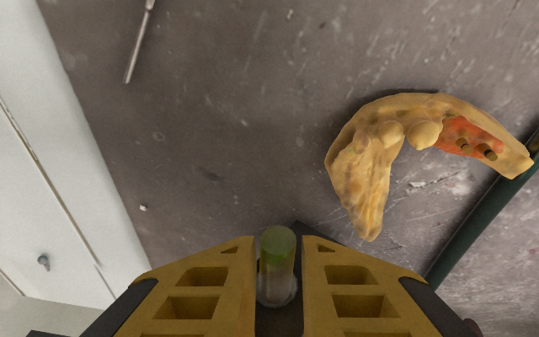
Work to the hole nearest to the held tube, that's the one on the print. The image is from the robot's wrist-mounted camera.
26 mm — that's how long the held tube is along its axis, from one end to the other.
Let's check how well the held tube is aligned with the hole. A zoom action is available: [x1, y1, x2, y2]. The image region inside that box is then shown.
[200, 187, 350, 337]
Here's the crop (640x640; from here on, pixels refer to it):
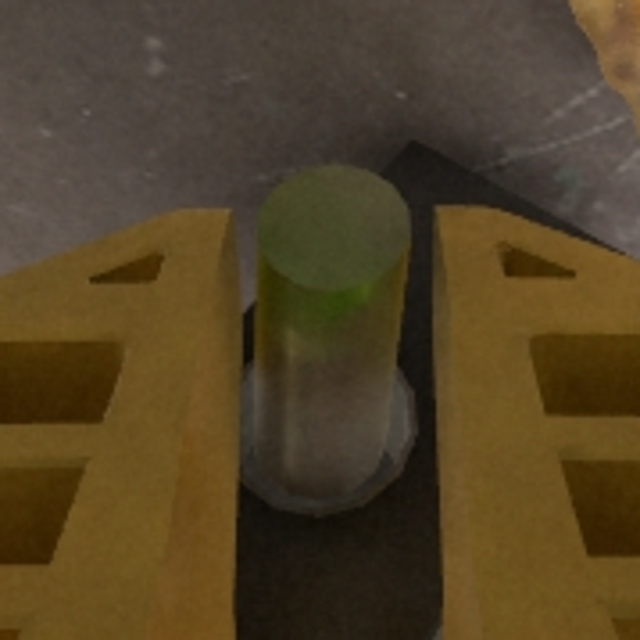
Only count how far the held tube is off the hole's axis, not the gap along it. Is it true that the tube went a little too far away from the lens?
No
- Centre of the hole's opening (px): (319, 417)
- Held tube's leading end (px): (320, 434)
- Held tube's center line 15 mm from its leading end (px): (325, 323)
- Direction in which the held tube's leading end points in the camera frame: [-0.02, 0.82, 0.58]
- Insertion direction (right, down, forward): [-0.01, 0.82, 0.58]
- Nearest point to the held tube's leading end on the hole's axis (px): (320, 399)
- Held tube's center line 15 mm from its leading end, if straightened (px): (324, 323)
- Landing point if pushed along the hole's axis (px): (319, 452)
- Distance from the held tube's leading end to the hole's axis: 3.3 mm
